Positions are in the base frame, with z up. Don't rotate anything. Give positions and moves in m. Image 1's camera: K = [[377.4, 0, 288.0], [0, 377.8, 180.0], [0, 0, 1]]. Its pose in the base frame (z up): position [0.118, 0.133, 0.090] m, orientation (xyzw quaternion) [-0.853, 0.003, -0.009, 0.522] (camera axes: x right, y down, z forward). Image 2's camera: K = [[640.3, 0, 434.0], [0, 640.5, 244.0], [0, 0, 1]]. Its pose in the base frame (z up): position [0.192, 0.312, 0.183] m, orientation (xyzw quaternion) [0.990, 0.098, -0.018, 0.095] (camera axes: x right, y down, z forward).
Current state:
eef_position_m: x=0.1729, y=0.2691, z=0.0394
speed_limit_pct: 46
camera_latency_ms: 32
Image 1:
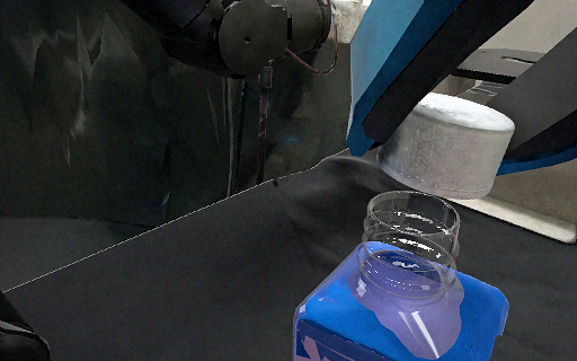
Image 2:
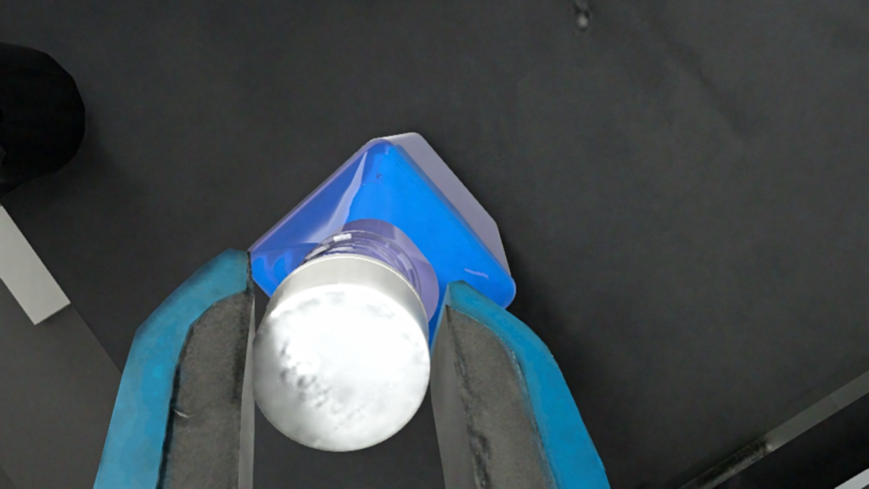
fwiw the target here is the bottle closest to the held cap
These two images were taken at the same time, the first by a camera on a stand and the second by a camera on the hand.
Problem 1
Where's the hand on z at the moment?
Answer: 0.0394 m
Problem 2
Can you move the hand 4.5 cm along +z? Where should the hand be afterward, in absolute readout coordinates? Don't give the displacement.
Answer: x=0.1729, y=0.2691, z=0.0844
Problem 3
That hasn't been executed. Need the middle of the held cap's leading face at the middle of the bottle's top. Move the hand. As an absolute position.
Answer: x=0.1687, y=0.2687, z=0.0226
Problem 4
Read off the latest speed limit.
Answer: 46%
